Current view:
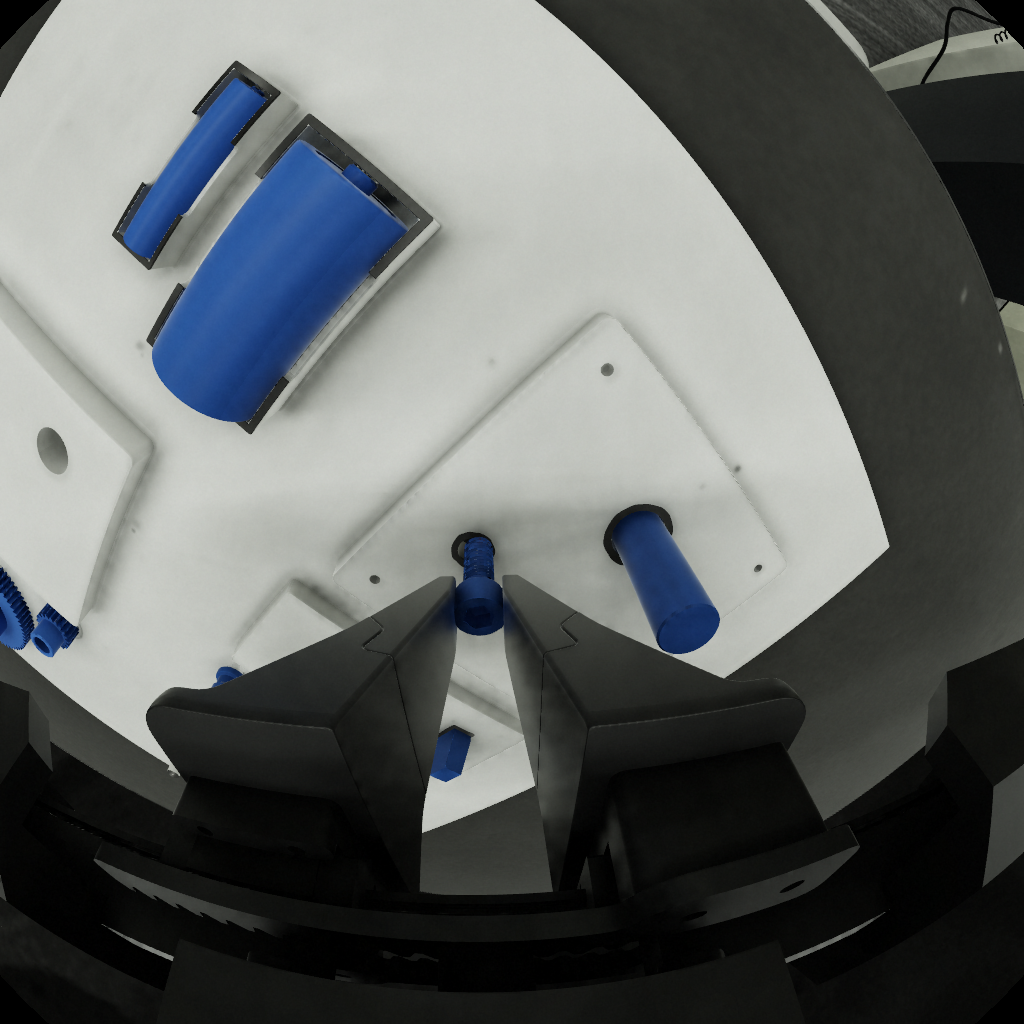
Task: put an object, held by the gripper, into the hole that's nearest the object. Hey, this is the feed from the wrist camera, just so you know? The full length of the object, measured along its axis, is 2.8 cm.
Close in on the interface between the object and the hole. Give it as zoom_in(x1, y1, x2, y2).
zoom_in(400, 500, 540, 640)
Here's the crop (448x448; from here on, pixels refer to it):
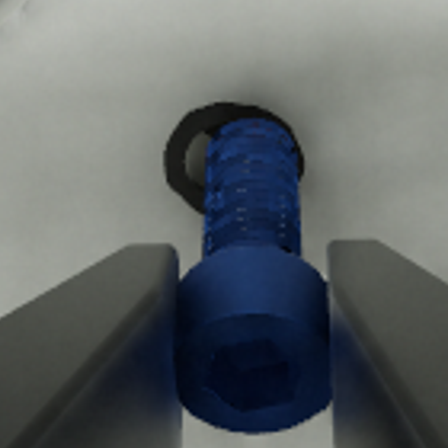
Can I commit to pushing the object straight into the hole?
No. Shift the object 2 mm left and 2 mm away from the camera. Then slide it straight in.
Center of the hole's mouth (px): (233, 162)
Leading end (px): (251, 155)
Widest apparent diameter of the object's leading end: 92 px
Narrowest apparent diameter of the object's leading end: 74 px
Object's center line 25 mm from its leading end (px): (253, 348)
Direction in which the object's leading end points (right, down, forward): [-0.06, -0.52, 0.85]
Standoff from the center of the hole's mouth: 2 mm
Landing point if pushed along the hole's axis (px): (251, 143)
